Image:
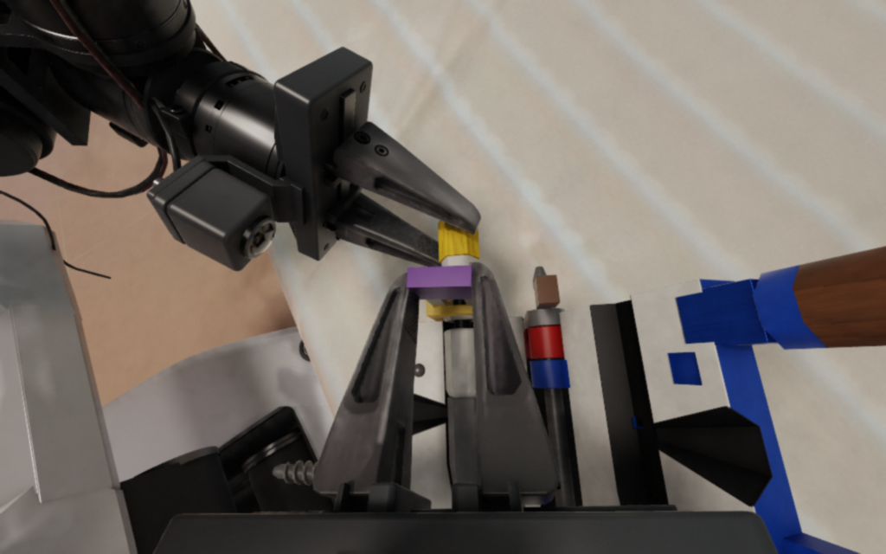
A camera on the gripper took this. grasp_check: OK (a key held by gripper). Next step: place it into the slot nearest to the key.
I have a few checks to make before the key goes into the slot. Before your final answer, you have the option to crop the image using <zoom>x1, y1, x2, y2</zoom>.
<zoom>400, 250, 510, 360</zoom>
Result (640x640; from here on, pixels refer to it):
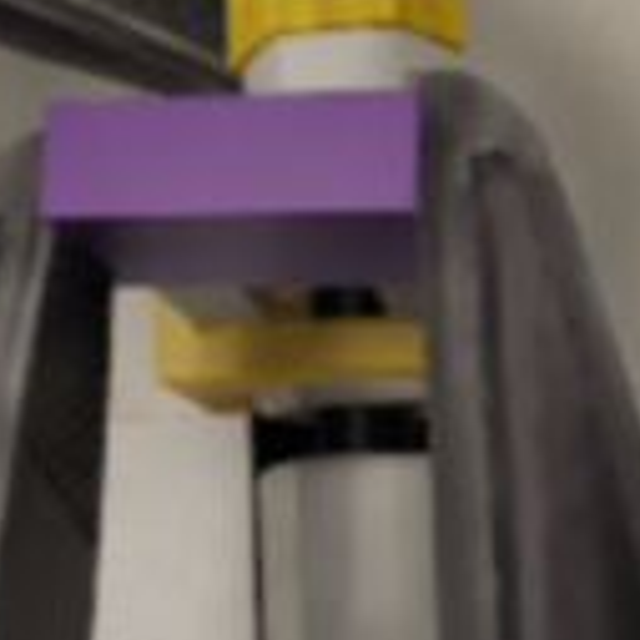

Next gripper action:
Tilt the key's tail end 4° down in the image, pivoting on its bottom. Turn it 3° counterclockwise, as seen from its tail end. Shift the key 1 mm left and 2 mm up in the image. Then slide it straight in.

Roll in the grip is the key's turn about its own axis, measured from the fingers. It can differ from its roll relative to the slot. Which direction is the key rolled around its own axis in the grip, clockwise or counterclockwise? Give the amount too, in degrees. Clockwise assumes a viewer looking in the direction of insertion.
clockwise, 6°
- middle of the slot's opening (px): [336, 288]
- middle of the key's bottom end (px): [342, 310]
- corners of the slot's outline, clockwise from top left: [193, 261], [481, 241], [486, 316], [195, 335]
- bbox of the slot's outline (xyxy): [193, 241, 486, 335]
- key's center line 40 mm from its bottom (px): [235, 166]
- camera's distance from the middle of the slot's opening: 16.0 cm
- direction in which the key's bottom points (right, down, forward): [0.21, 0.30, 0.93]

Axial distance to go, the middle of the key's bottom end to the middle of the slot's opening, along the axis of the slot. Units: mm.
Can't tell exactly when looking along the axis: about 0 to 10 mm. A side view would settle it.
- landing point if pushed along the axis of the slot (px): [348, 316]
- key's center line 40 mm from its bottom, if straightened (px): [246, 203]
